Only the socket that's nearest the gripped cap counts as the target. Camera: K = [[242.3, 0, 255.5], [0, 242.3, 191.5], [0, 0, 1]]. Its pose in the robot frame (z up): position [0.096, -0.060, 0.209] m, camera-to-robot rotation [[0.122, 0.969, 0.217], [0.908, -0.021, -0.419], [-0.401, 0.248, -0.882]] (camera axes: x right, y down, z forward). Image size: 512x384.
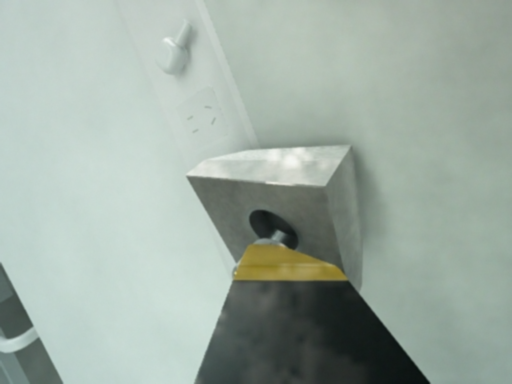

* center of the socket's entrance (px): (272, 231)
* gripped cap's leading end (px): (276, 258)
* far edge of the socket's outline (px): (265, 242)
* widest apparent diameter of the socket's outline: 57 px
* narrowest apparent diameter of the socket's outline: 29 px
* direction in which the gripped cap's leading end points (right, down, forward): [0.50, -0.51, 0.69]
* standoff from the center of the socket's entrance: 9 mm
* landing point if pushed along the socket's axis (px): (284, 244)
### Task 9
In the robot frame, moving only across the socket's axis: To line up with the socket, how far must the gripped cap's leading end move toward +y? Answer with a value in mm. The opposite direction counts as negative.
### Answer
-5
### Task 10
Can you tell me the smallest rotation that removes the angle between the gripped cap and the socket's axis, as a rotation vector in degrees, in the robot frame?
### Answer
[5, 7, 0]
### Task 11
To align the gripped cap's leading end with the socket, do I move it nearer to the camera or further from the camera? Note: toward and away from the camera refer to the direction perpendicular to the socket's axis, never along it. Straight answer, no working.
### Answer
nearer
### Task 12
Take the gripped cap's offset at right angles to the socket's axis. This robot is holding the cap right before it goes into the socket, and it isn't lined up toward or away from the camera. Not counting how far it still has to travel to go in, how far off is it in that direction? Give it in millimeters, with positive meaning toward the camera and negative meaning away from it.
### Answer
-4 mm
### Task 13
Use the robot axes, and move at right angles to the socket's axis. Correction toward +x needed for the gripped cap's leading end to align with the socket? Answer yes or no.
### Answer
no
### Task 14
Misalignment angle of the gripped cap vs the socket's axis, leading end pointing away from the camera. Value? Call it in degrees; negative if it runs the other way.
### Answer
+8
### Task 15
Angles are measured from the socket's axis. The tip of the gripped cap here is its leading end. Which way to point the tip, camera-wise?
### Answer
Toward the camera.
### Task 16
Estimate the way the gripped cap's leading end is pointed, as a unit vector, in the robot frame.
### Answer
[-0.29, 0.18, -0.94]
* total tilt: 8°
